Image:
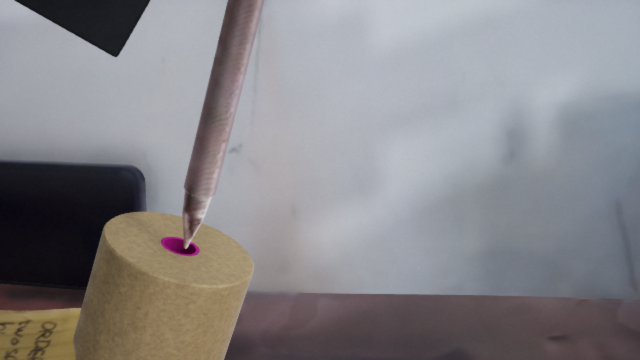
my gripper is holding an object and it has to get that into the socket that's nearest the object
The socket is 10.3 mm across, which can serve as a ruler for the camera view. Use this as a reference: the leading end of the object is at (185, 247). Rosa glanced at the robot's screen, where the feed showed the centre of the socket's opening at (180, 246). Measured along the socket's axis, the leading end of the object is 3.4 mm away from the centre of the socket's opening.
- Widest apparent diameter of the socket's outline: 33 px
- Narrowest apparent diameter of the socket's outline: 13 px
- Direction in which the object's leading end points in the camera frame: [-0.27, 0.88, 0.40]
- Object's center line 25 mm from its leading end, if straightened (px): (207, 175)
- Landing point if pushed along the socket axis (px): (182, 257)

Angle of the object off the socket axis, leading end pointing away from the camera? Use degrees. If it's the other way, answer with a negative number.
5.7

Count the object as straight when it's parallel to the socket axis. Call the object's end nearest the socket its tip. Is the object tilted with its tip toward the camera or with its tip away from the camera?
It's tilted 5.7° with its tip away from the camera.

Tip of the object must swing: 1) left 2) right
1

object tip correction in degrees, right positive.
-2.8

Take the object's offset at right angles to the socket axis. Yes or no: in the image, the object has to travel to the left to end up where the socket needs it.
Yes

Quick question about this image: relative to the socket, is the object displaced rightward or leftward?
It's displaced rightward.

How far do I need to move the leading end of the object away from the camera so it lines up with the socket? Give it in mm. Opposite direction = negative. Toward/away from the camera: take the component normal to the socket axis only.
7.8
